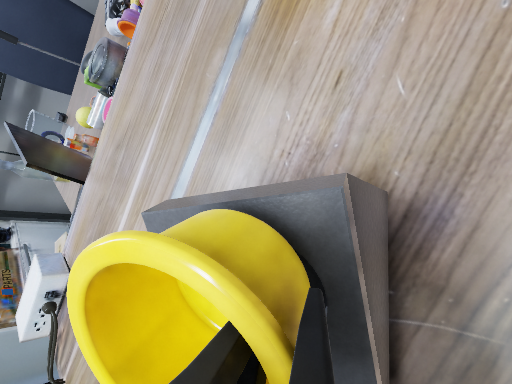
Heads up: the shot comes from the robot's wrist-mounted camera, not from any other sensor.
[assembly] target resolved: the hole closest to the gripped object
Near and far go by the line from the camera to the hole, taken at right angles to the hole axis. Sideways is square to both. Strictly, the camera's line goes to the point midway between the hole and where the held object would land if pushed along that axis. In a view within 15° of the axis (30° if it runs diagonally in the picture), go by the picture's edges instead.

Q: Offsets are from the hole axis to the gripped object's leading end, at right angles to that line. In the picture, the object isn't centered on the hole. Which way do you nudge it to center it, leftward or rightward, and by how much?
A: Rightward, 11.7 mm
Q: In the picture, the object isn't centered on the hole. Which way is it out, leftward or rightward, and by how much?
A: Leftward, 11.7 mm
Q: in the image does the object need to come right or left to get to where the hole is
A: right
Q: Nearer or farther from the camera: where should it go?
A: farther
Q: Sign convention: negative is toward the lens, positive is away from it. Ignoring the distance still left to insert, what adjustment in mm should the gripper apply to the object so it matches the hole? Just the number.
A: 14.9
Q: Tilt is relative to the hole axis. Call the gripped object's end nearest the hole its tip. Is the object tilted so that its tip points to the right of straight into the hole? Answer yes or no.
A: yes
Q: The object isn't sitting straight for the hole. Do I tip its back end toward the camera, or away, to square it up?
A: Toward
